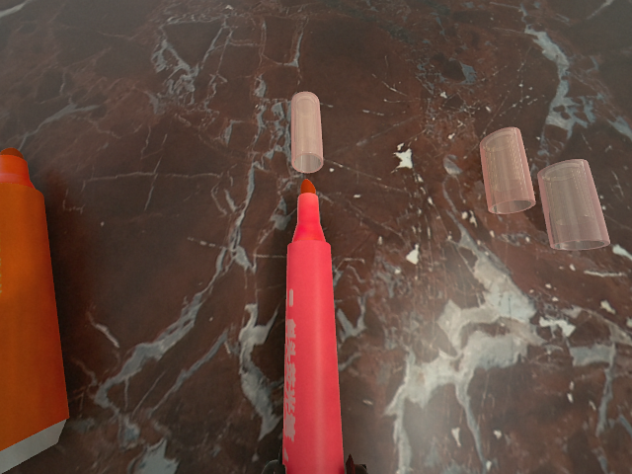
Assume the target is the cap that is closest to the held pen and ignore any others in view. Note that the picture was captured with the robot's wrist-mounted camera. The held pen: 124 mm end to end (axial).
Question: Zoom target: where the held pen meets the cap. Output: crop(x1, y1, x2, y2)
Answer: crop(220, 90, 410, 280)
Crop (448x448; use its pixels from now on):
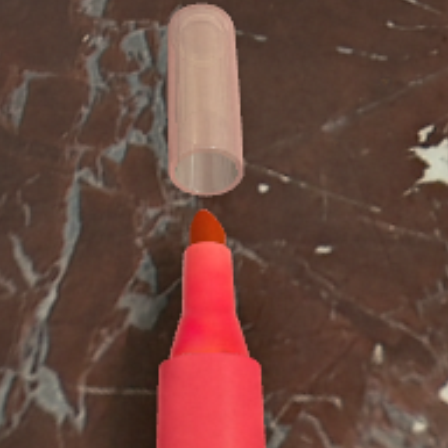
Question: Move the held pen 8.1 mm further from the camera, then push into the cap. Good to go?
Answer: Not yet. Tilt the held pen's rear end 3° further from the camera, pivoting on its leading end. Then make that move, and guide it straight in.
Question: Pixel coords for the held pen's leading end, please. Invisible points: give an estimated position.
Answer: (206, 217)
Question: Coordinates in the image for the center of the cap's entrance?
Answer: (206, 173)
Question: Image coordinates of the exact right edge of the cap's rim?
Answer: (235, 173)
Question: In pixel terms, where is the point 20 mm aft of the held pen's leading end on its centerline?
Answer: (208, 328)
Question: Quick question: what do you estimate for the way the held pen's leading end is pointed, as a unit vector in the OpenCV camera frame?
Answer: [-0.03, -0.94, 0.35]
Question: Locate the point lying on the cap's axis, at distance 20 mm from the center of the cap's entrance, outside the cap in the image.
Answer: (209, 267)
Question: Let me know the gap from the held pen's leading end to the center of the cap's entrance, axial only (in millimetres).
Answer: 15.0
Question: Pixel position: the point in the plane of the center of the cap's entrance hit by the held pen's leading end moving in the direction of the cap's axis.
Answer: (204, 143)
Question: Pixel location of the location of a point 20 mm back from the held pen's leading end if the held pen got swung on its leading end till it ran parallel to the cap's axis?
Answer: (210, 331)
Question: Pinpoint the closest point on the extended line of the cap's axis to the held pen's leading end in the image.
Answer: (208, 242)
